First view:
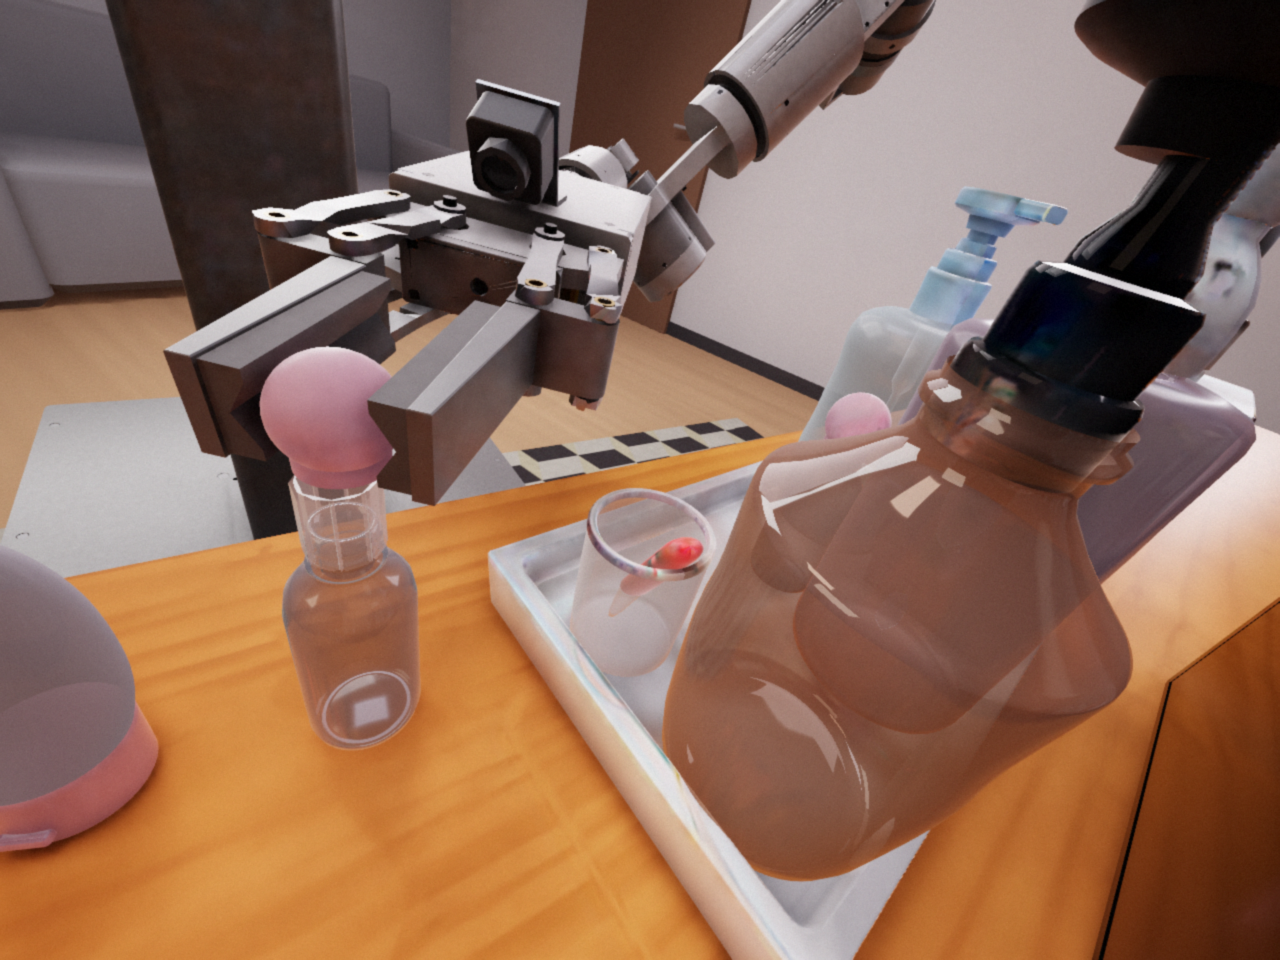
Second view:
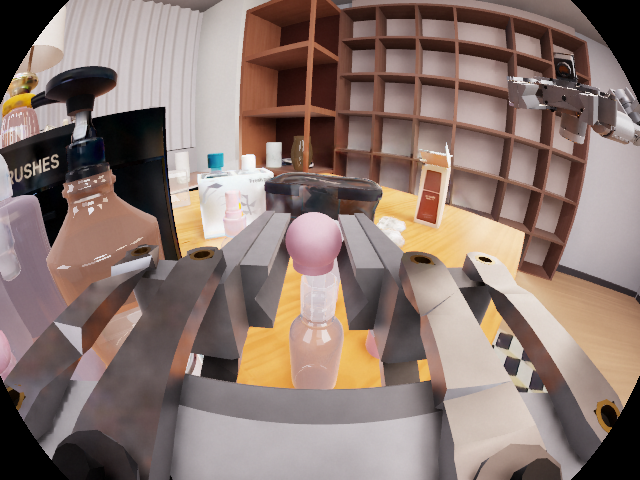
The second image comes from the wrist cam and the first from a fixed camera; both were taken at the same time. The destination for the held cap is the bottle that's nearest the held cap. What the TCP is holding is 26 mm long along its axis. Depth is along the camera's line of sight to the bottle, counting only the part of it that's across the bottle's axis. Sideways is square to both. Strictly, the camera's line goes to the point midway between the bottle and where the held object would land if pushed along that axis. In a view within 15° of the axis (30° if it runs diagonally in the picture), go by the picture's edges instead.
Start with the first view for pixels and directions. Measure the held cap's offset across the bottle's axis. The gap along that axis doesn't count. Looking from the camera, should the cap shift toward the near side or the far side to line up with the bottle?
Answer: Far side
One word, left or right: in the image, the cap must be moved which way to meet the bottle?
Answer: left
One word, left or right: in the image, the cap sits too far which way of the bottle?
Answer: right
